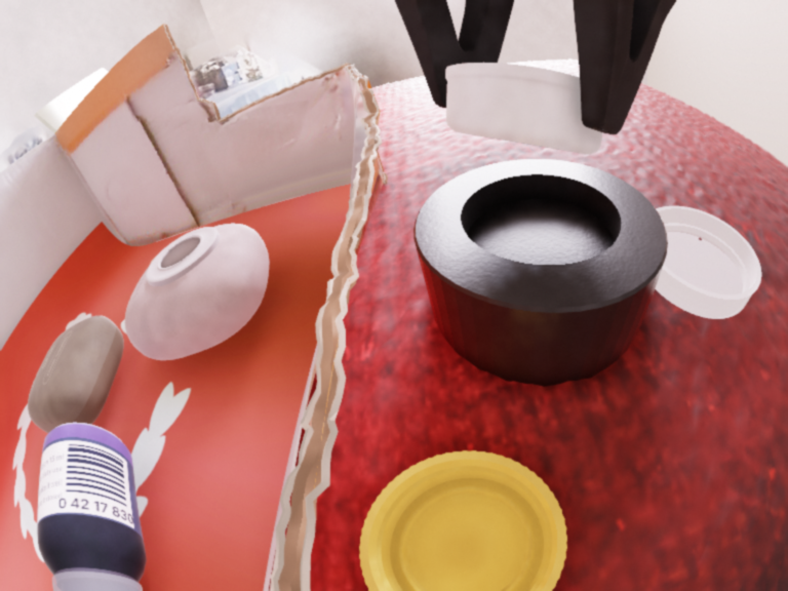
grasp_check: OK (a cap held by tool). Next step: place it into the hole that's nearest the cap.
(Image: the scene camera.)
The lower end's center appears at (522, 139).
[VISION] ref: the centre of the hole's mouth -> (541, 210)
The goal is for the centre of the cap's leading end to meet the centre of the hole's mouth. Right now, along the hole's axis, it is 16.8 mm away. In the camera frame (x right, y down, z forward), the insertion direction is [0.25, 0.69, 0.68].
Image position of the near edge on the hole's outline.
(542, 265)

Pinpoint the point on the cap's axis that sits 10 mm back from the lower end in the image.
(527, 95)

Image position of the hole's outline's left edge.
(461, 210)

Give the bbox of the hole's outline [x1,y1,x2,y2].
[460, 174, 620, 264]

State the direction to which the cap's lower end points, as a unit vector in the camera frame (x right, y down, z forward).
[-0.03, 0.86, 0.51]

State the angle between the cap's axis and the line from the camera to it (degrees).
87.4 degrees

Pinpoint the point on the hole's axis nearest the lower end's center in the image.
(539, 143)

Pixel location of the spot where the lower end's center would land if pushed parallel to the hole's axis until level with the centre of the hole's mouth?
(526, 204)

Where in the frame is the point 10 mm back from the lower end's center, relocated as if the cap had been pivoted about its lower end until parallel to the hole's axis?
(518, 95)

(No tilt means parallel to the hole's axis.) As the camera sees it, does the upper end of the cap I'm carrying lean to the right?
Yes

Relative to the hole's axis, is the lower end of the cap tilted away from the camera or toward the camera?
Toward

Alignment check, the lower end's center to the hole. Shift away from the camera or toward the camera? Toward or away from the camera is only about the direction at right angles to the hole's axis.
Toward

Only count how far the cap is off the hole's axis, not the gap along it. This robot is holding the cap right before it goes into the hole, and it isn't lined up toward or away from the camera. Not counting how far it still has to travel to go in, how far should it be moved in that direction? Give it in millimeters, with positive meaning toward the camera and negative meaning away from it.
+3 mm

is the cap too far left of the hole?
yes

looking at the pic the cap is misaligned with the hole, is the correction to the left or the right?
to the right
